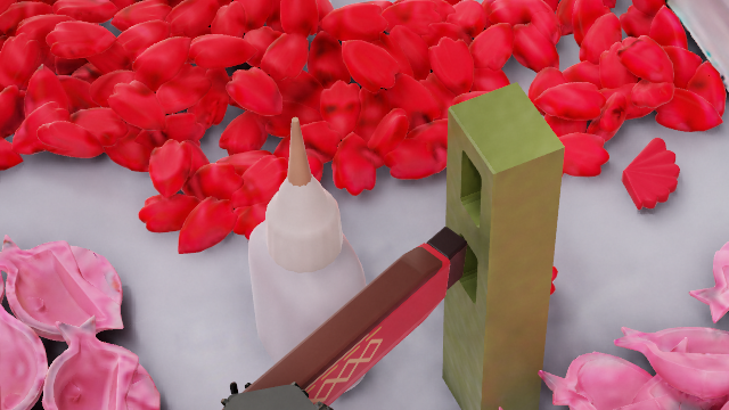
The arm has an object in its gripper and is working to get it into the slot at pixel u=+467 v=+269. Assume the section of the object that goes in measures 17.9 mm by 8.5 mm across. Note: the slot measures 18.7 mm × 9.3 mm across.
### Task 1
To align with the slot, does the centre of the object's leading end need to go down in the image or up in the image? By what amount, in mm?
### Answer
down, 5.2 mm
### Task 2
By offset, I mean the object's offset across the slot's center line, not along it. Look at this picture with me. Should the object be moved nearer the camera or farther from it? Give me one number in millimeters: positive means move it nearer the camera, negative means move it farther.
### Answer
-12.0 mm
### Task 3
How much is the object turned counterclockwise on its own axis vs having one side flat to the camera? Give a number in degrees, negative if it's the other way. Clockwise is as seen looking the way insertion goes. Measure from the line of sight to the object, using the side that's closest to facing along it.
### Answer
24
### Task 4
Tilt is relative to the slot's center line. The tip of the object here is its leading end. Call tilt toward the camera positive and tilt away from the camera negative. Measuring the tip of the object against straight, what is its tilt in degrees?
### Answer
-15°
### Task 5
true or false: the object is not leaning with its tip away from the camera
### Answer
false
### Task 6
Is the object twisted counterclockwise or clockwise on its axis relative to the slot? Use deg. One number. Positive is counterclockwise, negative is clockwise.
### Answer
-2
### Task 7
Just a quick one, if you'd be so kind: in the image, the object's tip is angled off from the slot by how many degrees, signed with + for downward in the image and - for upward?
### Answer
-17°
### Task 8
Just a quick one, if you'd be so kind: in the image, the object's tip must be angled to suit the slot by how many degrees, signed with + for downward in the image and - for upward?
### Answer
+17°
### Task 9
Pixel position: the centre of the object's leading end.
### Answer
(455, 250)
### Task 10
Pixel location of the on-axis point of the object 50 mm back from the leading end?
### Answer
(304, 381)
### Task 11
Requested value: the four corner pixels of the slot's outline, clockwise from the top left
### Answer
(459, 230), (478, 259), (475, 307), (458, 279)
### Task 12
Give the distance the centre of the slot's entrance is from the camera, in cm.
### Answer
40.8 cm
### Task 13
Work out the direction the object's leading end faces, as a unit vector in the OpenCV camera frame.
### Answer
[0.67, -0.55, 0.50]
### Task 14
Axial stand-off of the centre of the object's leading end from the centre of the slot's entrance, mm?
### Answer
4.9 mm
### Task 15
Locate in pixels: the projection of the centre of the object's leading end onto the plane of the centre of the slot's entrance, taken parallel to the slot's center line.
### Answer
(474, 243)
